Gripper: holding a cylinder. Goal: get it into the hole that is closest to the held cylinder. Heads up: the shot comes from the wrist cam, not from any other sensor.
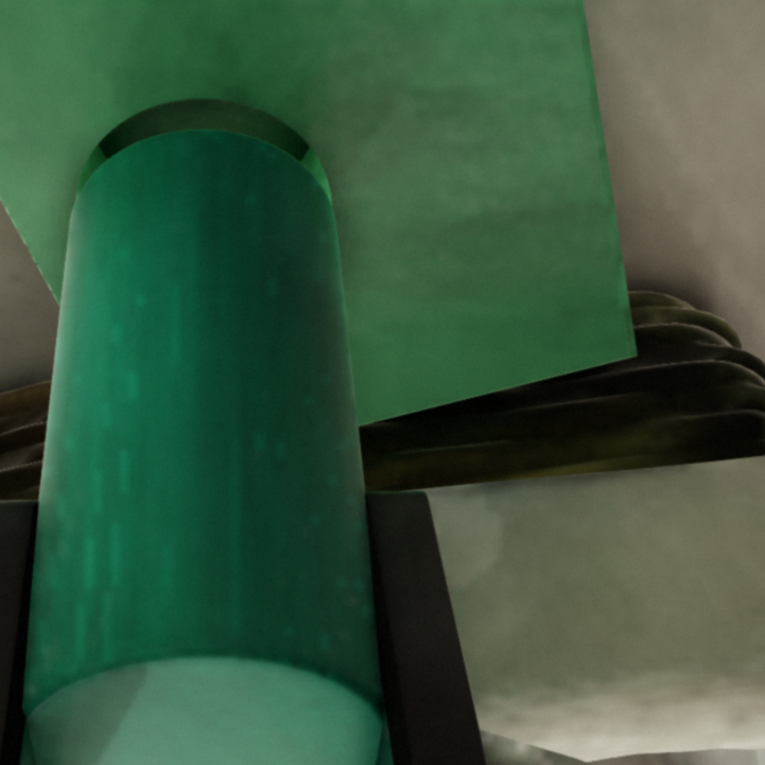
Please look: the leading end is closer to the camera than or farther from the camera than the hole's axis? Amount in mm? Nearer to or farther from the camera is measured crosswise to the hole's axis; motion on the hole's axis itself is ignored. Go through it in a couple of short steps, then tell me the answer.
Leading end at [203, 237], hole at [204, 213]
Gap along the axis ≈ 11.4 mm
Pushed straight in, it lands at [203, 179]
Its miss has a component of 33.4 px closer to the camera
Scale that way ≈ 7.29 px/mm
Offset = 33.4 / 7.29 = 4.6 mm
=> closer, 4.6 mm

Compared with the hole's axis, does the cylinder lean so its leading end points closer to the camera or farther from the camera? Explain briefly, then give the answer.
Leading end at [203, 237]
50 mm back along its center line: [203, 637]
If it were straight, that would be at [203, 605]
The difference has a component of 33.8 px farther from the camera
At about 7.67 px/mm, that's 33.8 / 7.67 = 4.4 mm
Its back end leans asin(4.4 / 50) = 5° that way, so its leading end points closer to the camera
=> closer

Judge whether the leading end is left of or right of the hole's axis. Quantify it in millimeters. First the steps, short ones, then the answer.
Leading end at [203, 237], hole at [204, 213]
Gap along the axis ≈ 11.4 mm
Pushed straight in, it lands at [203, 179]
Its miss has a component of 0.4 px left
Scale that way ≈ 8.63 px/mm
Offset = 0.4 / 8.63 = 0.0 mm
=> 0.0 mm

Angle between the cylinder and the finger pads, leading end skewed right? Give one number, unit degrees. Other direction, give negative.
+1

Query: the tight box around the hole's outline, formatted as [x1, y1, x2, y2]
[76, 98, 331, 312]

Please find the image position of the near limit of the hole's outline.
[204, 98]

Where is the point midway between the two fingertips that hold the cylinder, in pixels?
[200, 567]

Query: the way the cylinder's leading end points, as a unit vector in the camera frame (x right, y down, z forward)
[-0.03, -0.74, 0.67]
